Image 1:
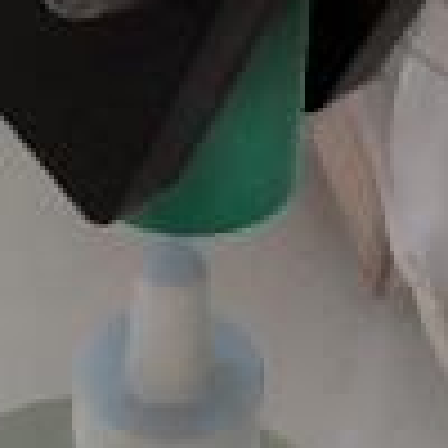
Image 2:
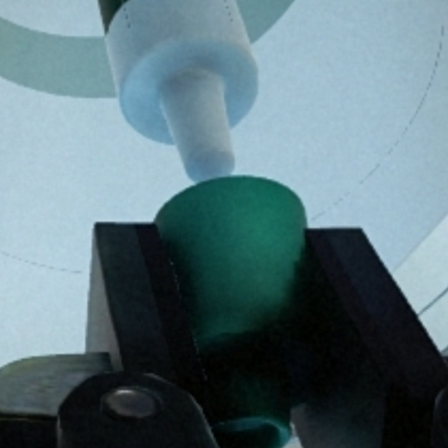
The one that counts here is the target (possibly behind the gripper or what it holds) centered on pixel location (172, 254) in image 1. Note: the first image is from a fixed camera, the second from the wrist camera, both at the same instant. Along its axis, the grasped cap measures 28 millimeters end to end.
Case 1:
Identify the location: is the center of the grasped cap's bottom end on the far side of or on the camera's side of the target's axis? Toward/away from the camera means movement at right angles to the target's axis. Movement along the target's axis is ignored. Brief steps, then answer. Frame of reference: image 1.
Image 1: leading end at (191, 180), target at (172, 254)
Image 2: leading end at (226, 218), target at (213, 174)
Let g be the gap along the axis, d the offset away from image 1's camera, and s the offset to the right in image 1
s ≈ 1.4 mm
In image 1 it looks 5.9 mm out along the axis: 0.69 g + 0.72 d - 0.01 s = 5.9
In image 2 it looks 0.0 mm across the axis (right is positive): -0.9 d - 0.43 s = 0.0
Solving: g = 9.3 mm, d = -0.7 mm
Answer: Camera's side
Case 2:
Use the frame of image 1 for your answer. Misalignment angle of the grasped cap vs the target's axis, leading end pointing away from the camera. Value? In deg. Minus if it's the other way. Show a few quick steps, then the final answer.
If it were straight, the grasped cap would be seen about 46° from end-on
It's seen about 60° from end-on
Its rear end leans 60 - 46 = 14° away from the camera, so its leading end points towards the camera
Answer: -14
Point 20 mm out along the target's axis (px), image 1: (177, 69)
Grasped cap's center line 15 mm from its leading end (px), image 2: (234, 333)
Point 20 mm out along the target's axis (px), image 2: (249, 296)
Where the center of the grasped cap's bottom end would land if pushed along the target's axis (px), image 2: (210, 165)
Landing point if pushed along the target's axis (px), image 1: (188, 261)
